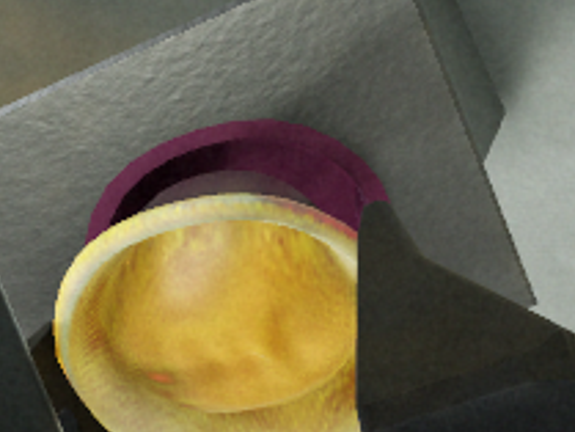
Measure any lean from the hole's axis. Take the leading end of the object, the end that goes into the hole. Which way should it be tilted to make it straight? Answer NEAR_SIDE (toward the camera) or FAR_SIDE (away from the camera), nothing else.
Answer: NEAR_SIDE
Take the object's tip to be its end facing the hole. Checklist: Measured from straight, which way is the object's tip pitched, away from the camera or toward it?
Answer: The tip is pitched 3° away from the camera.
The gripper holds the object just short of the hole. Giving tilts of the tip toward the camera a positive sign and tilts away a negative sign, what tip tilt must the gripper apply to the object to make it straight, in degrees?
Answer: +3°
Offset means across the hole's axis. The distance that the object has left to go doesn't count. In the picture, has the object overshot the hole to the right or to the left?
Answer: It has overshot to the left.
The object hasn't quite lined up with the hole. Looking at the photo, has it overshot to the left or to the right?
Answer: It has overshot to the left.
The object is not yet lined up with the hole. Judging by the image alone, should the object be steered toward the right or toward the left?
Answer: Toward the right
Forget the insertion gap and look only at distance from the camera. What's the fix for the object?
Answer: Move it away from the camera.
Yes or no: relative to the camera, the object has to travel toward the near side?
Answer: No
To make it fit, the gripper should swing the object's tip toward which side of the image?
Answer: Left
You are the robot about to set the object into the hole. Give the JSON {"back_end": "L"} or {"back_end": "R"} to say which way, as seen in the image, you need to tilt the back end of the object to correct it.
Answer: {"back_end": "R"}
